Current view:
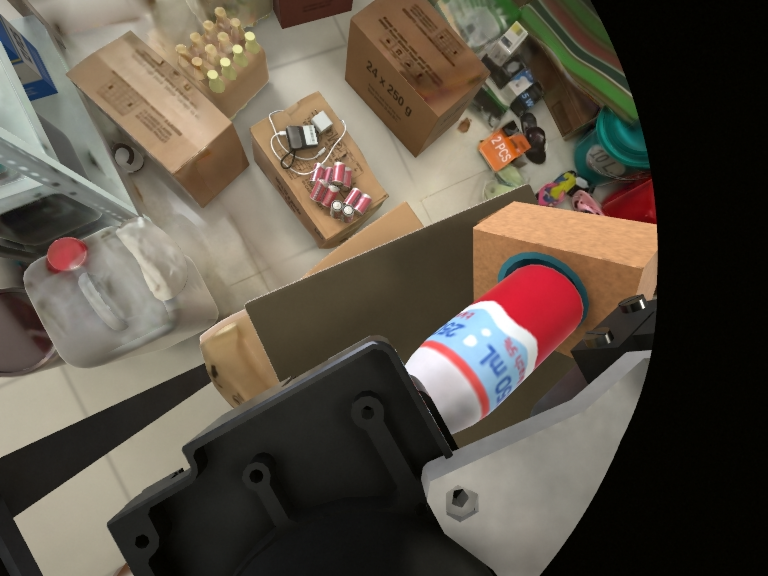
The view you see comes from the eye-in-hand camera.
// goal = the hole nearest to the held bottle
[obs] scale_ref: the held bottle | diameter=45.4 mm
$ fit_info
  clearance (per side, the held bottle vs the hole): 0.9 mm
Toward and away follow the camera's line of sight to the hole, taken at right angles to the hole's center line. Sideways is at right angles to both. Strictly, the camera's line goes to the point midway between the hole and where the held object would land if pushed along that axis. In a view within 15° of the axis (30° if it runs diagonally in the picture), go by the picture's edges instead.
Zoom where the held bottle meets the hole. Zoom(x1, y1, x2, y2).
zoom(410, 200, 650, 440)
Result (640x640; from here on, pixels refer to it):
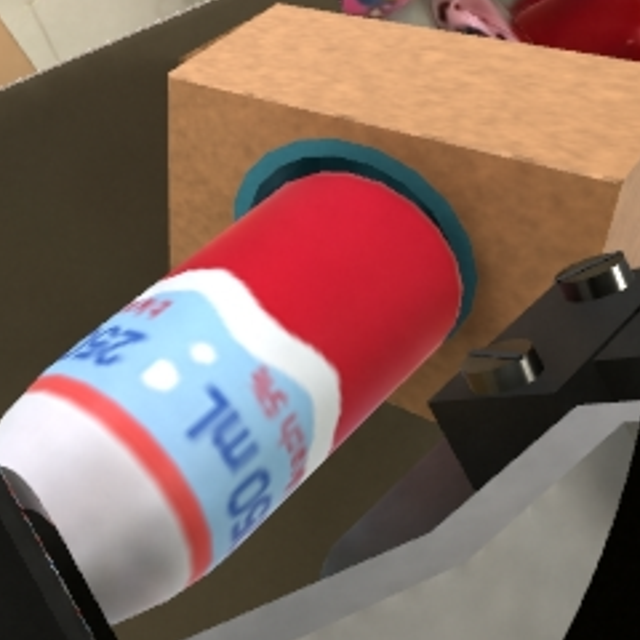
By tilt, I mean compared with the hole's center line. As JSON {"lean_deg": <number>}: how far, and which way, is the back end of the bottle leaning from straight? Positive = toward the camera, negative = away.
{"lean_deg": -6}
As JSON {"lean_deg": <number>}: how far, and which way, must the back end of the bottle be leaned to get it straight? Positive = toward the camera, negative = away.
{"lean_deg": 6}
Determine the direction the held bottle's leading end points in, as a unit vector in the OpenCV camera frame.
[0.76, -0.49, 0.42]
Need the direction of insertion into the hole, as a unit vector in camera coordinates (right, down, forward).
[0.72, -0.46, 0.52]
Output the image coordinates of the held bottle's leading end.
[364, 257]
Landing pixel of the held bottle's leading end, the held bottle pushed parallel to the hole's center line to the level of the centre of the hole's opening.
[369, 252]
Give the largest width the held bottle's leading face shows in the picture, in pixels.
211 px
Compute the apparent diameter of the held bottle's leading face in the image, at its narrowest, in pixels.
142 px
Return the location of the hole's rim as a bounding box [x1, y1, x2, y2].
[248, 155, 456, 342]
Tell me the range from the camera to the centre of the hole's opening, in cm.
23.4 cm
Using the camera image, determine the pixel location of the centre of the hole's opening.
[343, 251]
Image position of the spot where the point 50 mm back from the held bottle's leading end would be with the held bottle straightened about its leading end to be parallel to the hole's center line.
[239, 381]
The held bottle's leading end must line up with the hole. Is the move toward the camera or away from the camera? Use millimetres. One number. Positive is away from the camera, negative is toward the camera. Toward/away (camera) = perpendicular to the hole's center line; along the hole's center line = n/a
4.7
